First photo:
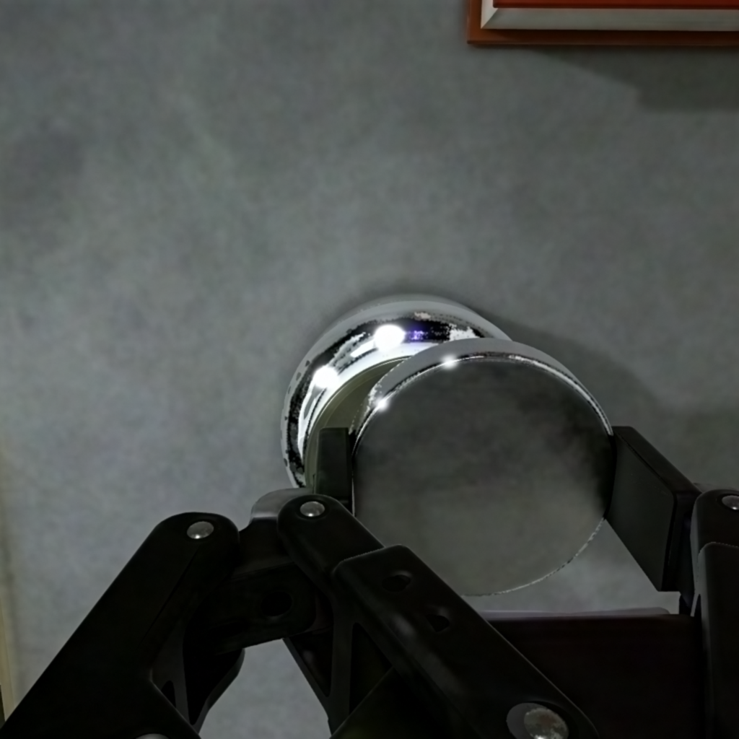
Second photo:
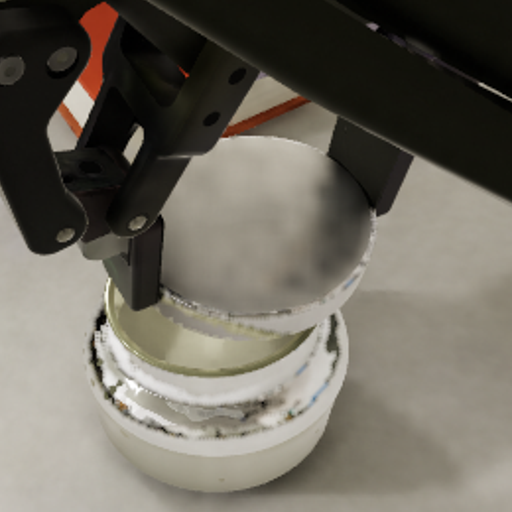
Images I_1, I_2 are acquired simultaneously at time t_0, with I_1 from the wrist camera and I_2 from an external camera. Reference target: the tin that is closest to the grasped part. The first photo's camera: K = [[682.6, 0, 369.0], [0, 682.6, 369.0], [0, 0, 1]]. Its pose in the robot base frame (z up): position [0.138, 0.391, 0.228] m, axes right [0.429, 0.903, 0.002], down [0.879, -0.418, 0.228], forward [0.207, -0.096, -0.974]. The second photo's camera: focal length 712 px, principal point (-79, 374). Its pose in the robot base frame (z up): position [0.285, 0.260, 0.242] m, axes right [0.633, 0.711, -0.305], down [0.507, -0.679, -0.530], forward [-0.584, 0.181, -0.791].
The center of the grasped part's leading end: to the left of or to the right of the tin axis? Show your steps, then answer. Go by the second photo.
Leading end at (240, 246), tin at (209, 288)
Gap along the axis ≈ 6.0 mm
Pushed straight on, it lands at (239, 260)
Its miss has a component of 29.1 px to the right
Scale that way ≈ 3.66 px/mm
Offset = 29.1 / 3.66 = 8.0 mm
Final answer: Right
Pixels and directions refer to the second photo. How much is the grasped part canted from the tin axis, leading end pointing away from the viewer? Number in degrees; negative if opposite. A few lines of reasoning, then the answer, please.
If it were straight, the grasped part would be seen about 41° from end-on
It's seen about 37° from end-on
Its tail end leans 41 - 37 = 4° toward the viewer, so its leading end points away from the viewer
Final answer: 4
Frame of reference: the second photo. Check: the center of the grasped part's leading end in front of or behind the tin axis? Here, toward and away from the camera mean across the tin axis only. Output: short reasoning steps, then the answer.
The second photo: leading end at (240, 246), tin at (209, 288)
The first photo: leading end at (473, 460), tin at (421, 470)
Let g be the gap along the axis, d the offset away from the second photo's camera, and s the offset to the right in the second photo
s ≈ 7.9 mm
In the second photo it looks 11.9 mm out along the axis: 0.62 g + 0.78 d - 0.02 s = 11.9
In the first photo it looks 0.0 mm out along the axis: 0.38 g - 0.68 d + 0.63 s = 0.0
Solving: g = 6.0 mm, d = 10.7 mm
Final answer: Behind
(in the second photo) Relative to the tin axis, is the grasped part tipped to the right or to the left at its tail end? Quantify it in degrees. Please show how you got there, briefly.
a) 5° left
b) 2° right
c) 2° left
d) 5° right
Leading end at (240, 246)
10 mm back along its center line: (245, 225)
If it were straight, that would be at (242, 222)
The difference has a component of 3.0 px to the right
At about 3.92 px/mm, that's 3.0 / 3.92 = 0.8 mm
Its tail end leans asin(0.8 / 10) = 5° that way, so its leading end points to the left
Final answer: d
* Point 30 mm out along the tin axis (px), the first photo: (432, 522)
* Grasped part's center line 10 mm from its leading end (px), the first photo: (480, 479)
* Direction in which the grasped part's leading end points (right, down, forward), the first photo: [-0.03, -0.33, 0.94]
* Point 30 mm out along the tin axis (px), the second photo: (210, 216)
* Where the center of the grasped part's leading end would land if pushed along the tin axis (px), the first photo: (470, 452)
